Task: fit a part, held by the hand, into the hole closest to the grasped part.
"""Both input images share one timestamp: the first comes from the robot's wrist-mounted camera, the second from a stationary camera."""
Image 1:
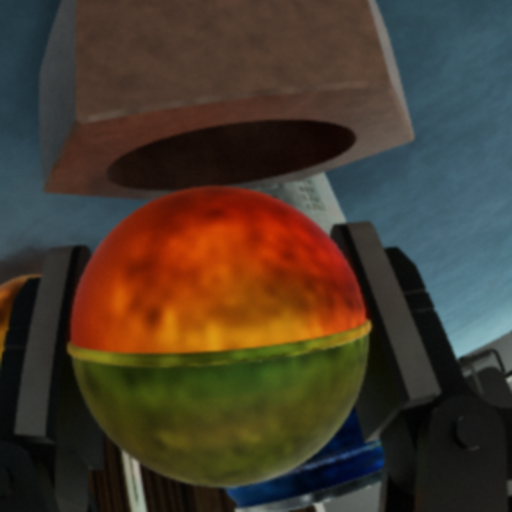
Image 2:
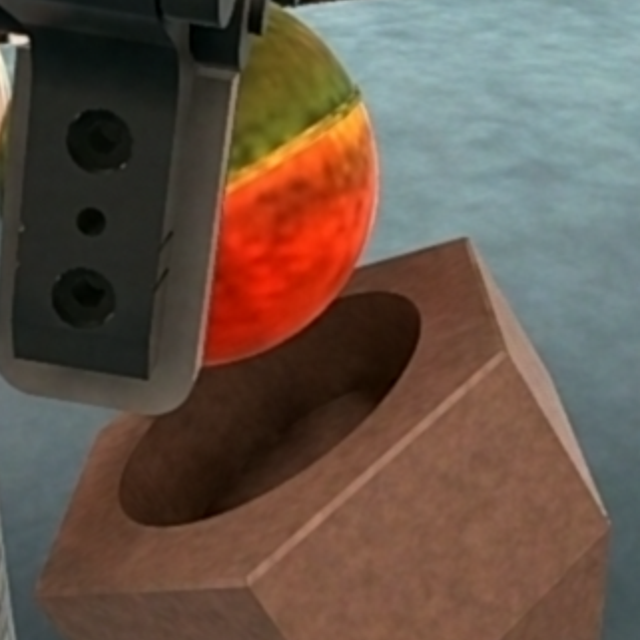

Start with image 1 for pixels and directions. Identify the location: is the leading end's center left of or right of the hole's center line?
left
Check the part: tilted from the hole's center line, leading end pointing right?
yes
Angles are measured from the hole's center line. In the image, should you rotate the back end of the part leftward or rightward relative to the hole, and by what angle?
Rightward, 4.7°
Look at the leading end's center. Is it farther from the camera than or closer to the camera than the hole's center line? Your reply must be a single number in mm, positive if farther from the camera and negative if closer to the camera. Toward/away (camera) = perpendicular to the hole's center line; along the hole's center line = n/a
-4
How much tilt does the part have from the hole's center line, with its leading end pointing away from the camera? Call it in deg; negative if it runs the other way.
4.3
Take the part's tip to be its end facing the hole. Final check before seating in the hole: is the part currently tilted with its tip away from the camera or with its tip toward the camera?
It is tilted with its tip 4.3° away from the camera.
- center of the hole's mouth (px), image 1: [232, 162]
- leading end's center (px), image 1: [208, 191]
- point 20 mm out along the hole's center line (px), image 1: [249, 271]
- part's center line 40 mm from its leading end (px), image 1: [228, 424]
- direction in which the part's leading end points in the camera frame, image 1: [-0.09, -0.98, 0.17]
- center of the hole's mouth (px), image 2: [267, 397]
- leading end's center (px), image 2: [274, 336]
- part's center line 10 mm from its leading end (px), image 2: [240, 271]
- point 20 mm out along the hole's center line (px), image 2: [186, 274]
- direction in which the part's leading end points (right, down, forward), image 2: [0.44, 0.88, 0.15]
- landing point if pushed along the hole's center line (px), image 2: [294, 366]
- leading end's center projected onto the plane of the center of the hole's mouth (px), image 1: [204, 161]
